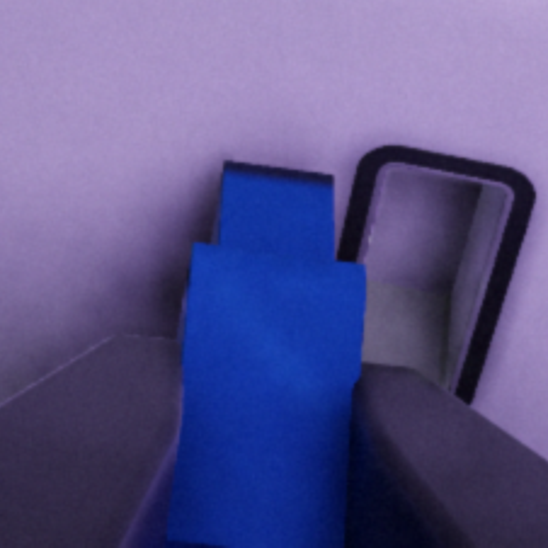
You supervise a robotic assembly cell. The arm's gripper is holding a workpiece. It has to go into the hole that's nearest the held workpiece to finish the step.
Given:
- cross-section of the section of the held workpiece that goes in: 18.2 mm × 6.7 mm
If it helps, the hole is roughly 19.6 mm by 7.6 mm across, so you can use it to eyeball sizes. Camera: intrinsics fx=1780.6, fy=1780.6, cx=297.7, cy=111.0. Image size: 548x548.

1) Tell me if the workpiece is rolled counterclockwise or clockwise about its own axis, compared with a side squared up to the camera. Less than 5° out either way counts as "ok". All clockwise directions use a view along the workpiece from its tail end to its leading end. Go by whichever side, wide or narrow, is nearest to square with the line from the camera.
Clockwise

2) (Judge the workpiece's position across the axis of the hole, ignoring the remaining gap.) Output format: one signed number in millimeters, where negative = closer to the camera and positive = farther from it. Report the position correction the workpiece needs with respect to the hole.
1.7

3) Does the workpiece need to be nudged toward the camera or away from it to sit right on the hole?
Away from it

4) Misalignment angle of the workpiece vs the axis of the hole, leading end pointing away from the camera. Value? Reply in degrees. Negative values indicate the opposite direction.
1.9

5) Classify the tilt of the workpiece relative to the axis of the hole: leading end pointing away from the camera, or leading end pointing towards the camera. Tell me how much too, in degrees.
Away, 1.9°

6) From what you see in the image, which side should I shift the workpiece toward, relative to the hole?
The right

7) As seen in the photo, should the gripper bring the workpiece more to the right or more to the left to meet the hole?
It should bring it more to the right.

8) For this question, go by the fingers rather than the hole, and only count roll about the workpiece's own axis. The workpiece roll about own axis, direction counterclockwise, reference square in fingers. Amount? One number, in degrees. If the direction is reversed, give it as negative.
-1.3

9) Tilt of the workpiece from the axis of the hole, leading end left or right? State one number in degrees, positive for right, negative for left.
-5.9

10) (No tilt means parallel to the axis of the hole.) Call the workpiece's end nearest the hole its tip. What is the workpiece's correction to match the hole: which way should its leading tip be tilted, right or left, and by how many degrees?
Right, 5.9 degrees
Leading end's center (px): (257, 279)
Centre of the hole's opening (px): (417, 291)
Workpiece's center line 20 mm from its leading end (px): (245, 526)
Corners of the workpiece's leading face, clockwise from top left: (224, 159), (334, 174), (287, 387), (186, 374)
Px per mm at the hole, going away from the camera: 11.3
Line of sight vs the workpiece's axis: 41.8°
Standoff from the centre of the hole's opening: 2.9 mm
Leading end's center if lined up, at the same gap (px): (414, 322)
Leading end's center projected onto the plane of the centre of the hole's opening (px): (263, 248)
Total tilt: 6.2°
